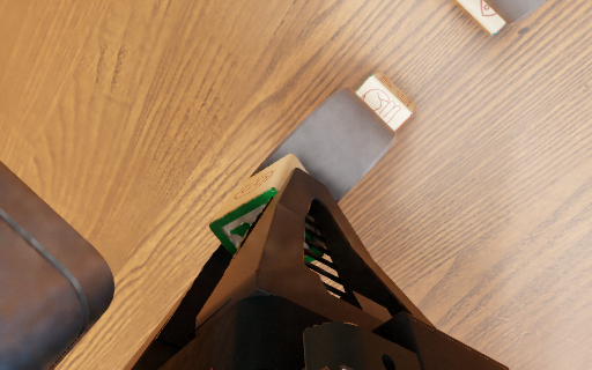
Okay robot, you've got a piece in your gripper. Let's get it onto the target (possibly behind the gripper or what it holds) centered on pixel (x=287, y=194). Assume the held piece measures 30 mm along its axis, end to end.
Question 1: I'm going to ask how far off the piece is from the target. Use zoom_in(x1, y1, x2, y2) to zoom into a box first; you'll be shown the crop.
zoom_in(230, 120, 360, 250)
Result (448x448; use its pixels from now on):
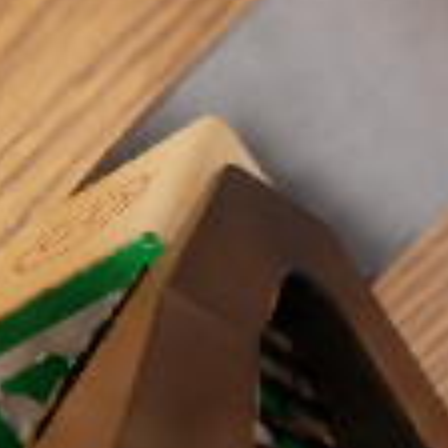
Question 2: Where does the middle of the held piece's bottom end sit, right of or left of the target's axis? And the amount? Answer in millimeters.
0.1 mm right
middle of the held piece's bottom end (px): [189, 271]
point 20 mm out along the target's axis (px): [131, 321]
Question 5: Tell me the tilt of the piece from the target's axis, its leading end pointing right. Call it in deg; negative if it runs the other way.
-8
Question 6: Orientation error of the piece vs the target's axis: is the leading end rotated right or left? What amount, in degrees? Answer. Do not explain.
8 deg left
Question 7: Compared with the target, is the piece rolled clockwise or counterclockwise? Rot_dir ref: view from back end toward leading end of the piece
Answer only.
clockwise
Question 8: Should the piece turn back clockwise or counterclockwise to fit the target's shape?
counterclockwise
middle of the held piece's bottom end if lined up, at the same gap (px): [188, 267]
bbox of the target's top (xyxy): [60, 108, 347, 396]
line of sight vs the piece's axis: 31 deg
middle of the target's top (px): [200, 256]
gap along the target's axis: 3.7 mm
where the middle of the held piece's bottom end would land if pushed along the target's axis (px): [201, 260]
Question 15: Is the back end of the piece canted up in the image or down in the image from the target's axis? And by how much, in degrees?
6 deg down
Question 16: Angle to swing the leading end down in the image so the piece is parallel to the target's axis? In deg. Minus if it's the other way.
+6
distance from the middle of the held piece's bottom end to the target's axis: 0.6 mm
